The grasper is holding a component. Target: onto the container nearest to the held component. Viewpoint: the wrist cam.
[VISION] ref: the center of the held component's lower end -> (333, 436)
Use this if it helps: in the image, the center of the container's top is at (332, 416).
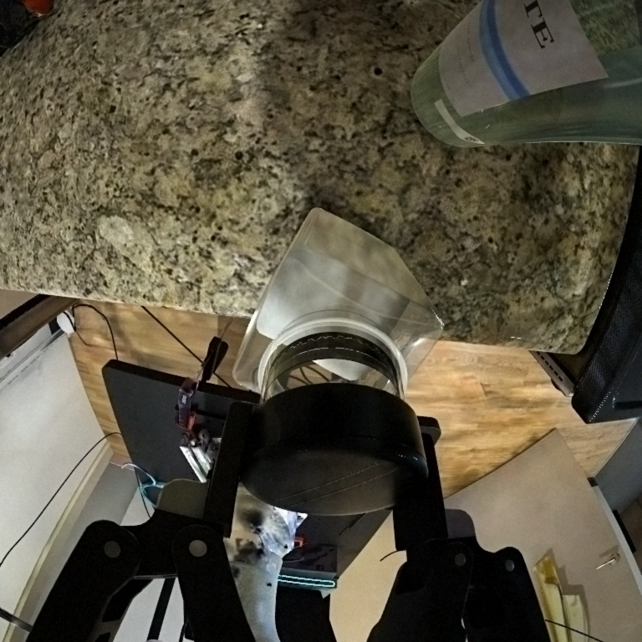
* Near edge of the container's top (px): (332, 354)
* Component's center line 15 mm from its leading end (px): (333, 477)
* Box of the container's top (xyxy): [258, 355, 405, 460]
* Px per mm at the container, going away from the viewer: 2.1
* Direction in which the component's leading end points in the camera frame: [0.02, -0.61, 0.79]
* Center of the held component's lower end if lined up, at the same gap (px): (331, 427)
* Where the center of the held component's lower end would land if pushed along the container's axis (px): (333, 424)

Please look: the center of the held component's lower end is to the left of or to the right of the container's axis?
Right

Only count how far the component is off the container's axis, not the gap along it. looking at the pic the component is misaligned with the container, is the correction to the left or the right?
to the left

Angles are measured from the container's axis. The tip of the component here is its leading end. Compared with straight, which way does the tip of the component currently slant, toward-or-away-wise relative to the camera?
Toward the camera

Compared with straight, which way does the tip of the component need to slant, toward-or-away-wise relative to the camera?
Away from the camera

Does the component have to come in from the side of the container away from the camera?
Yes

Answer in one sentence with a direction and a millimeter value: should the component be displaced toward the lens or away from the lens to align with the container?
It should be displaced 3.9 mm toward the lens.
